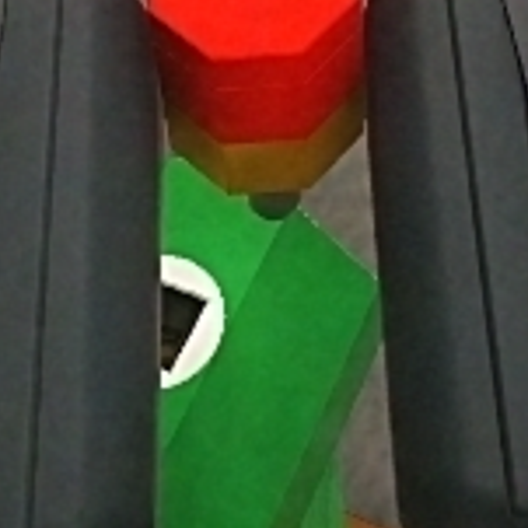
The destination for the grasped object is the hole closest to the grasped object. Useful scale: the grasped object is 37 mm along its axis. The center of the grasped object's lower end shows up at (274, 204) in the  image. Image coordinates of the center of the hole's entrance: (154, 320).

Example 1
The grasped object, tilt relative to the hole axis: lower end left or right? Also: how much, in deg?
left, 1°
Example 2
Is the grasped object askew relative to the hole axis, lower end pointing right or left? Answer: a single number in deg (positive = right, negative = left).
-1
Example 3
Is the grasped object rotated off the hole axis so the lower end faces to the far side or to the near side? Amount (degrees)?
far side, 1°
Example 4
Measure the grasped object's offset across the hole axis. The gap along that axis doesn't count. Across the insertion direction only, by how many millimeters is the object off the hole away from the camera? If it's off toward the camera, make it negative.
+4 mm
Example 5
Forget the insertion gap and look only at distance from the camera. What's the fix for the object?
Move it toward the camera.
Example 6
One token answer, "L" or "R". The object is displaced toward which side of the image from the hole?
R
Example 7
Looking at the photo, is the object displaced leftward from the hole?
No
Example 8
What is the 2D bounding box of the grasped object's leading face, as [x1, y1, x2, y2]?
[249, 181, 300, 227]
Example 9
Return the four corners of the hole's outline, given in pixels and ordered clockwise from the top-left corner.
(140, 276), (203, 302), (168, 367), (104, 339)
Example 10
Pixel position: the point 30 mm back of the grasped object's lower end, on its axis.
(258, 18)
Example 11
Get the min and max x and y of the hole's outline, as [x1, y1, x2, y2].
[104, 276, 203, 367]
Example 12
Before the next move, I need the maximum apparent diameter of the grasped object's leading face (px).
51 px
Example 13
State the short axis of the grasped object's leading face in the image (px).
46 px
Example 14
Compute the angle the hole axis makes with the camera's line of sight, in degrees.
27°
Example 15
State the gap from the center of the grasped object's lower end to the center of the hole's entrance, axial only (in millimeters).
10 mm
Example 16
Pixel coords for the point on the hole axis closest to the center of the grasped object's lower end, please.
(142, 270)
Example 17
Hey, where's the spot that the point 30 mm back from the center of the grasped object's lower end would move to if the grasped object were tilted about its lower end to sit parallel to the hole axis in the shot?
(253, 11)
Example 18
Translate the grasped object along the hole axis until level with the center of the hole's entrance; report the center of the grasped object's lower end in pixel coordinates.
(280, 255)
